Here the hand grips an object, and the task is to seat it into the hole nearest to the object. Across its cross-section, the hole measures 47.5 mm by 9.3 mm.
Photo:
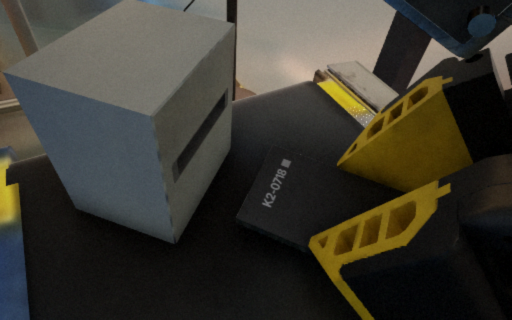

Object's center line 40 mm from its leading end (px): (333, 212)
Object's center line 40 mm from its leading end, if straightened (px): (335, 206)
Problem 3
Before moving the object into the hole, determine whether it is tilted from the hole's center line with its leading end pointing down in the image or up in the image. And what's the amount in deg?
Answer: Up, 4 degrees
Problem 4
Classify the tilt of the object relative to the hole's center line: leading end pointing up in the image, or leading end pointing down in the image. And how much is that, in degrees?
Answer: Up, 4 degrees
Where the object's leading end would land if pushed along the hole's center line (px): (209, 166)
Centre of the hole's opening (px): (204, 130)
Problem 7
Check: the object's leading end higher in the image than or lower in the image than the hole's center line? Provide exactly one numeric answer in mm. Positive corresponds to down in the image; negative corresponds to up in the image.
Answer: 16
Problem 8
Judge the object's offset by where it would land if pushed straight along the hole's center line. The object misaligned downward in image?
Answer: Yes
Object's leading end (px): (255, 181)
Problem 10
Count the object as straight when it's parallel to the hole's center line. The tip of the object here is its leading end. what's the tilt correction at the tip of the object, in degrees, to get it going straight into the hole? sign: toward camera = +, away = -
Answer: +3°
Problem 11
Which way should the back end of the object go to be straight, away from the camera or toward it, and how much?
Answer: Away from the camera, 3 degrees.
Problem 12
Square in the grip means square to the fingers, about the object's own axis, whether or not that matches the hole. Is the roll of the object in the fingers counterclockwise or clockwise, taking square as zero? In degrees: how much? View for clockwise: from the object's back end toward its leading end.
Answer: Counterclockwise, 13 degrees
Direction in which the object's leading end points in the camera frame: [-0.91, -0.34, 0.22]
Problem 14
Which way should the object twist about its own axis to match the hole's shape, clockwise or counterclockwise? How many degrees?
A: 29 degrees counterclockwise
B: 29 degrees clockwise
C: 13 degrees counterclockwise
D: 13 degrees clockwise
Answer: D
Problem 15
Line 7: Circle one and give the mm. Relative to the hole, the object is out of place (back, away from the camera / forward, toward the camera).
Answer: Back, away from the camera, 23 mm
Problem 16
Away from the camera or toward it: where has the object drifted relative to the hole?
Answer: Away from it
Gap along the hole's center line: 25 mm
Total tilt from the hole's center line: 5 degrees
